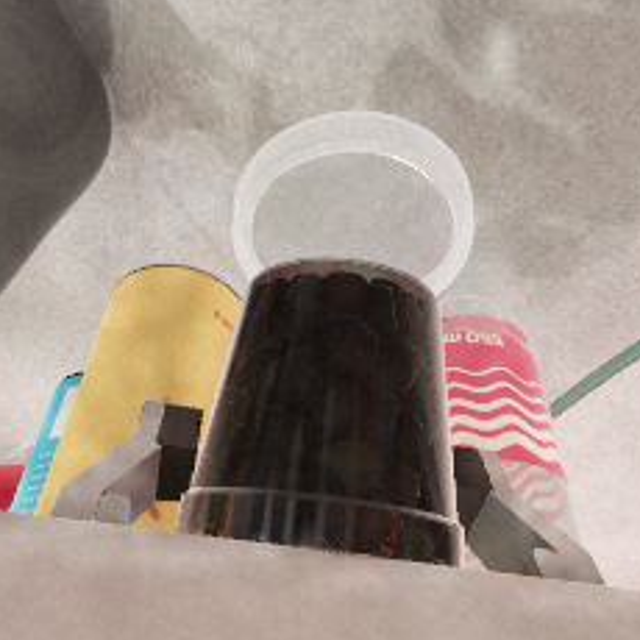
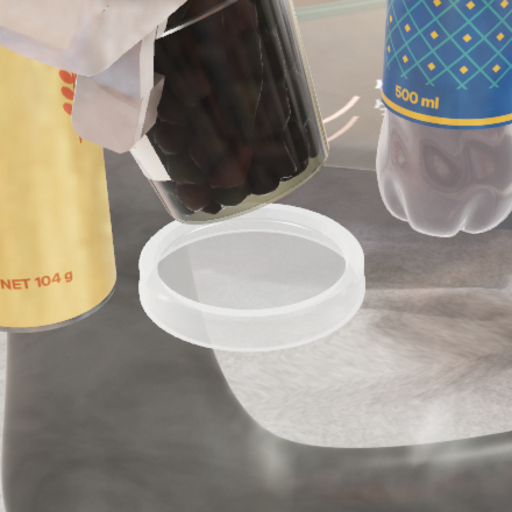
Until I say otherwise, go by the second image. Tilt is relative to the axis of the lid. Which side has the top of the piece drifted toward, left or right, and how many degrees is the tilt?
Left, 21°
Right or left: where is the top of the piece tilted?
left
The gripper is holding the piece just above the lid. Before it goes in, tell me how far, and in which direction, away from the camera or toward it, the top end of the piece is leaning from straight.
8 degrees, away from the camera
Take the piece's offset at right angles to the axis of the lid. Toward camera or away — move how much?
2.8 mm toward the camera.
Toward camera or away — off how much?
2.8 mm away from the camera.
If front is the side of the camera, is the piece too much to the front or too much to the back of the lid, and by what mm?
Too much to the back, 2.8 mm.
